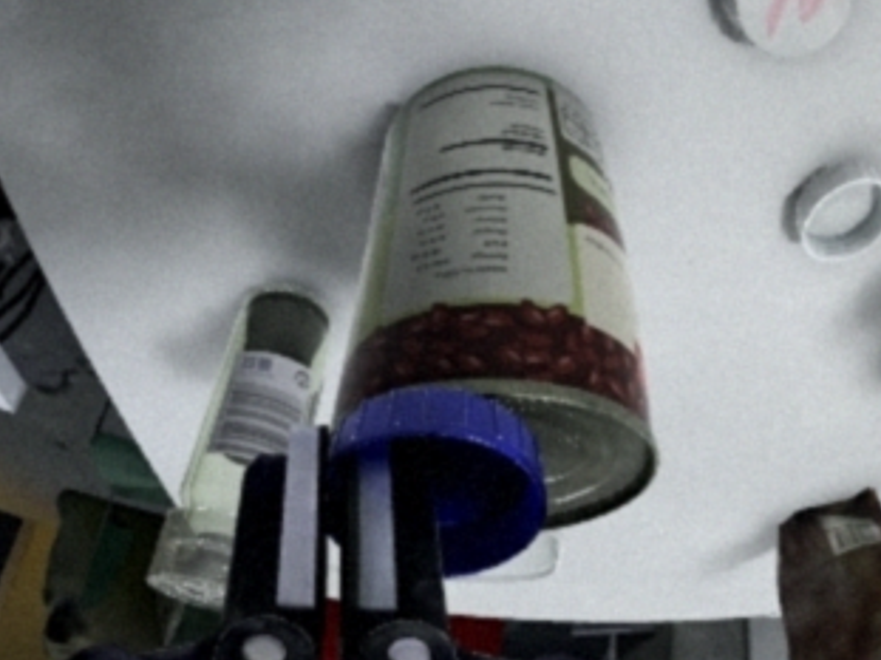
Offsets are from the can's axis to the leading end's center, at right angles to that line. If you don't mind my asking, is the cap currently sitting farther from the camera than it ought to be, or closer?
closer

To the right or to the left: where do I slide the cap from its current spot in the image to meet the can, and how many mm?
To the right, 11.1 mm

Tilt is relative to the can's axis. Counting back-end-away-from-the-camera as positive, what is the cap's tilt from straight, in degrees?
-19.1 degrees

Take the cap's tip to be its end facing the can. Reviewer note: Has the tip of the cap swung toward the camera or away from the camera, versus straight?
The tip has swung 19.1° away from the camera.

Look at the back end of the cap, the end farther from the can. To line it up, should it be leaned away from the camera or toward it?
Away
